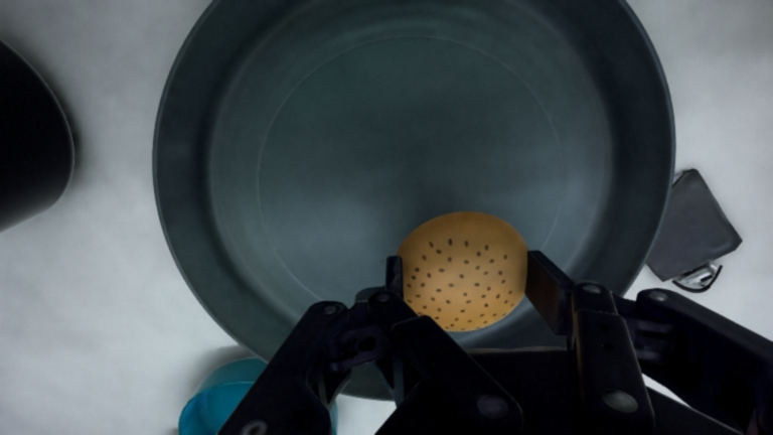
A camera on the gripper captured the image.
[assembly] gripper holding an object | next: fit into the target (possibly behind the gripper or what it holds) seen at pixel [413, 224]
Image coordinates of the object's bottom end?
(459, 268)
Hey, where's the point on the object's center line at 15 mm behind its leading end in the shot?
(466, 286)
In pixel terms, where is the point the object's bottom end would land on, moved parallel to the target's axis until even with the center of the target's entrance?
(457, 262)
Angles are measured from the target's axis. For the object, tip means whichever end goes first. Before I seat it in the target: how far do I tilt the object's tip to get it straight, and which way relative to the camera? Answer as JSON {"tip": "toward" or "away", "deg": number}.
{"tip": "away", "deg": 3.9}
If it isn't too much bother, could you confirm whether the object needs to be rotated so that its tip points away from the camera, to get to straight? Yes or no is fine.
Yes
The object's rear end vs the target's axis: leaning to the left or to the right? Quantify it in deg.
0.5 degrees right
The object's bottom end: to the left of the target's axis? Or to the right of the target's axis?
Right
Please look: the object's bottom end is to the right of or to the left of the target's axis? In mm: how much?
15.8 mm right
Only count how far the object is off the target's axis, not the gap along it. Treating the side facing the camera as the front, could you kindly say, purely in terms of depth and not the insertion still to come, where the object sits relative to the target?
Behind it
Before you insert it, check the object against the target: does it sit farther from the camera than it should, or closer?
Farther
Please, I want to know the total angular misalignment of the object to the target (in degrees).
3.9
